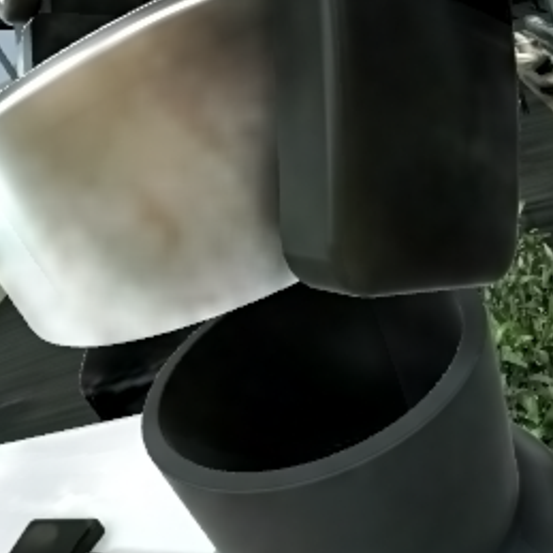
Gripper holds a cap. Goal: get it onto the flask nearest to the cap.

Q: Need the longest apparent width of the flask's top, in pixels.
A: 372
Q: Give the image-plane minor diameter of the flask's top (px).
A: 202
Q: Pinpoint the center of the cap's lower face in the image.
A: (238, 203)
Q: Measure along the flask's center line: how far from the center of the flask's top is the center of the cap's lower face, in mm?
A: 20.3 mm
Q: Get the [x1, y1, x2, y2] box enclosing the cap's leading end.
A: [34, 109, 473, 351]
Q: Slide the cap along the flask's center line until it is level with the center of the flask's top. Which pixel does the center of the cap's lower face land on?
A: (304, 338)
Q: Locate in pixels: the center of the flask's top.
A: (302, 348)
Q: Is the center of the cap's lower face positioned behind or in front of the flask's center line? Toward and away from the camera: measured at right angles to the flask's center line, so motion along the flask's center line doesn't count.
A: behind
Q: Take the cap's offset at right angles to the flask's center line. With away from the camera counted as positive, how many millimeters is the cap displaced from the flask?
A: 2.3 mm
